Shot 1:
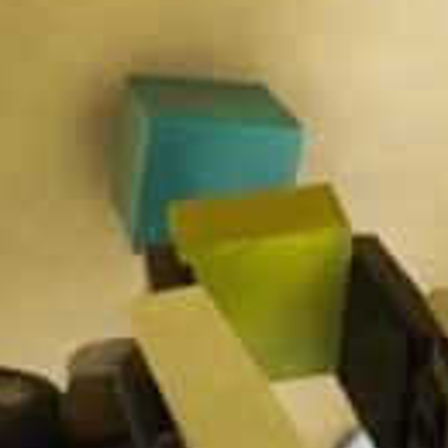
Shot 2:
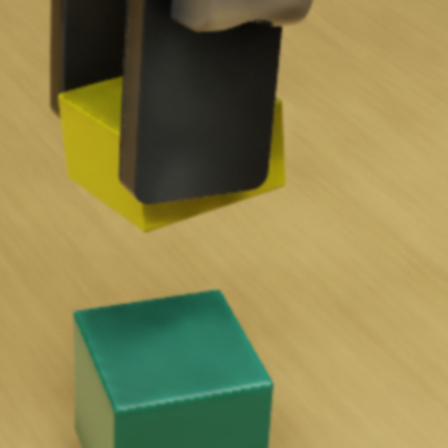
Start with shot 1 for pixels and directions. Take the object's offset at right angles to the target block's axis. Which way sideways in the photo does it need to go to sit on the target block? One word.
right
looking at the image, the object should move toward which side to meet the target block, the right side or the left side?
the right side
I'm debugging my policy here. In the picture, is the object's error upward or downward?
Upward
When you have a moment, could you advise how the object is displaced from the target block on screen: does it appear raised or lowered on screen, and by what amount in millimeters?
Raised, 0.9 mm
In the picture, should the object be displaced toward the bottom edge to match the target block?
Yes
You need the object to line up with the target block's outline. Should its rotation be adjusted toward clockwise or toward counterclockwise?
It should be adjusted toward clockwise.
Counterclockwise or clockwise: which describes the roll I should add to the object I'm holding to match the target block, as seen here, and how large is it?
Clockwise, 14°.
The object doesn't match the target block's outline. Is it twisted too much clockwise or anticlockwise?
anticlockwise
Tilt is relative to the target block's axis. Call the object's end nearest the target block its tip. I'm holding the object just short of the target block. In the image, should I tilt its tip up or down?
Down
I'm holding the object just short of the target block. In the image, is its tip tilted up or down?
Up
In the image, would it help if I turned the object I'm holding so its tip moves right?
No
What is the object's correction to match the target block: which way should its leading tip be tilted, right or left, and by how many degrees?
Left, 7 degrees
